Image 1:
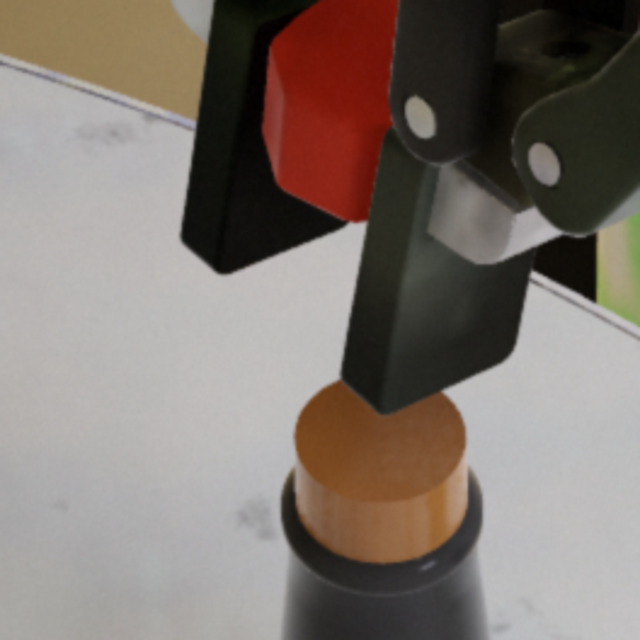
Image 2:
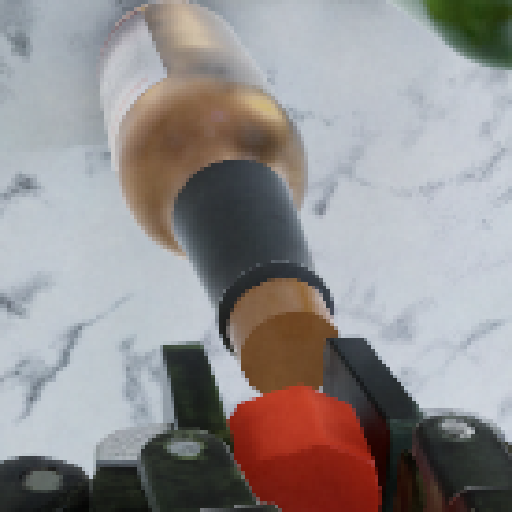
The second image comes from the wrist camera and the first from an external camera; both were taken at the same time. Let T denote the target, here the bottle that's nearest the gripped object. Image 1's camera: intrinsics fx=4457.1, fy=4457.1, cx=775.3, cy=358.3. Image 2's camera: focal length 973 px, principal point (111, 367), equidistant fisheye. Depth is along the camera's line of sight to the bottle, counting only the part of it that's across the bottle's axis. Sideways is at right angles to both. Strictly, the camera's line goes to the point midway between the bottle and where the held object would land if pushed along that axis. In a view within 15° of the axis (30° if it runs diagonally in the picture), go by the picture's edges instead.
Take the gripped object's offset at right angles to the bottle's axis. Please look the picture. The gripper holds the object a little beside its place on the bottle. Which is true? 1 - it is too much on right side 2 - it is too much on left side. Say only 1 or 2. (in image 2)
2
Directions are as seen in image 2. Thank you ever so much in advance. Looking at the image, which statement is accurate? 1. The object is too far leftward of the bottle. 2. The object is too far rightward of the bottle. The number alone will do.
1
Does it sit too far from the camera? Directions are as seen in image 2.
No.
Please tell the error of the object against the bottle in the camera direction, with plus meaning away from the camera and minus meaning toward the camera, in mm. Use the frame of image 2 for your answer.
-9.5 mm
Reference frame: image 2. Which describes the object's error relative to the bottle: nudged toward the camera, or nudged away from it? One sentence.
It's nudged toward the camera.
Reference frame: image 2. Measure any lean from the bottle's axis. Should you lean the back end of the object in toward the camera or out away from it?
away
